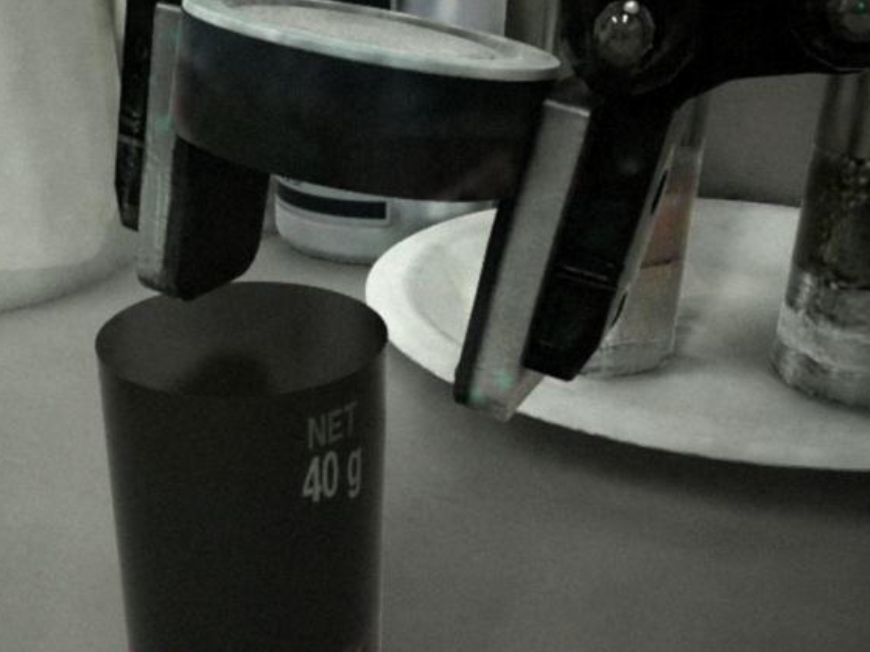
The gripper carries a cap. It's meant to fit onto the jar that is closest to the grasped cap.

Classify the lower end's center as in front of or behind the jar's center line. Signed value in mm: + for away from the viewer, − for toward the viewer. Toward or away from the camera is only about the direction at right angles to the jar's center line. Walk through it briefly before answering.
Lower end at x=349, y=144, jar at x=242, y=331
Gap along the axis ≈ 29.4 mm
Pushed straight on, it lands at x=347, y=382
Its miss has a component of 52.7 px toward the viewer
Scale that way ≈ 3.17 px/mm
Offset = 52.7 / 3.17 = 16.6 mm
Answer: -16.6

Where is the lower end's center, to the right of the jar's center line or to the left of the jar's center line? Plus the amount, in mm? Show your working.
Lower end at x=349, y=144, jar at x=242, y=331
Gap along the axis ≈ 29.4 mm
Pushed straight on, it lands at x=347, y=382
Its miss has a component of 104.5 px to the right
Scale that way ≈ 7.66 px/mm
Offset = 104.5 / 7.66 = 13.6 mm
Answer: Right, 13.6 mm

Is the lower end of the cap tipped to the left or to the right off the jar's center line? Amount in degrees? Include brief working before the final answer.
Lower end at x=349, y=144
10 mm back along its center line: x=366, y=52
If it were straight, that would be at x=350, y=51
The difference has a component of 16.8 px to the right
At about 9.34 px/mm, that's 16.8 / 9.34 = 1.8 mm
Its back end leans asin(1.8 / 10) = 10° that way, so its lower end points to the left
Answer: Left, 10°
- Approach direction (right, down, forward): [0.02, 0.90, 0.43]
